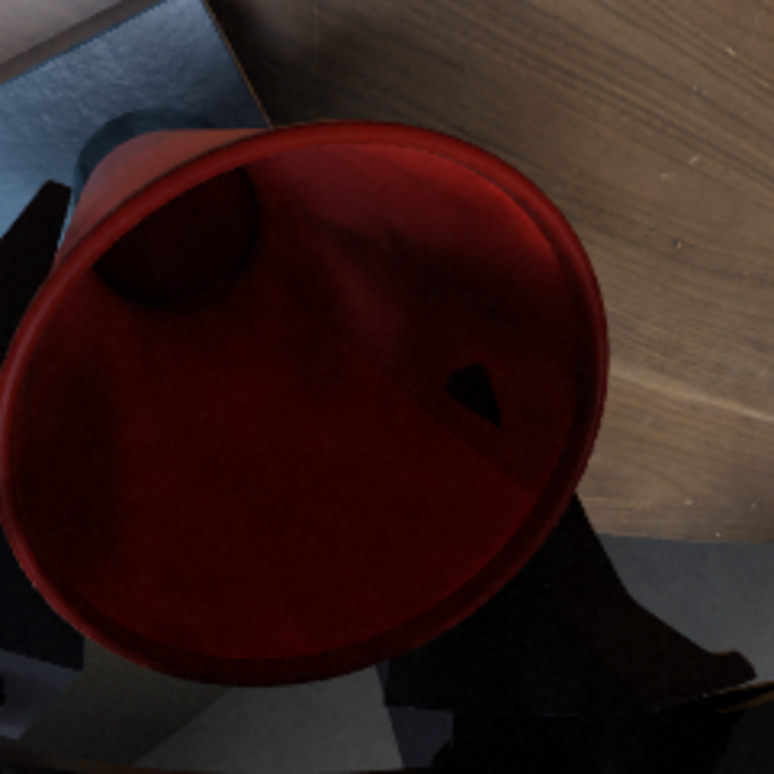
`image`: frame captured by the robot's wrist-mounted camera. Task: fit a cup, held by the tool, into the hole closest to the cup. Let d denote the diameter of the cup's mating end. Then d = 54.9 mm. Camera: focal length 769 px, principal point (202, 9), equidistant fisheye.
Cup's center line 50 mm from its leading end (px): (200, 265)
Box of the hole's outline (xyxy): [72, 107, 245, 264]
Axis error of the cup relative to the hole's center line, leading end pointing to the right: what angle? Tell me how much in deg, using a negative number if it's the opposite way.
-7
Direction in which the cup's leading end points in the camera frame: [-0.17, 0.07, 0.98]
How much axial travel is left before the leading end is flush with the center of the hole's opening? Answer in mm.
Hard to tell from this far: roughly 17 to 44 mm. A closer look would settle it.
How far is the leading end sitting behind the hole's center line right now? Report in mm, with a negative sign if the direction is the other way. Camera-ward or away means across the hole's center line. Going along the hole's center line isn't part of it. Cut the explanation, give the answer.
-7.6
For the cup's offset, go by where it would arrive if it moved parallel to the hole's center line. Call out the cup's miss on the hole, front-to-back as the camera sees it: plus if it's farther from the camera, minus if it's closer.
-7.6 mm
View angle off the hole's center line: 24°
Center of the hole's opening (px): (159, 189)
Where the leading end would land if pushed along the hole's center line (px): (167, 168)
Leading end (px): (169, 220)
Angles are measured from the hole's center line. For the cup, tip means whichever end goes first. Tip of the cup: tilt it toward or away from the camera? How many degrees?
Toward, 15°
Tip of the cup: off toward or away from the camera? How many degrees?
Away, 15°
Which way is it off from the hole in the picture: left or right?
Right
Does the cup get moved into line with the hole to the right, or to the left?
left
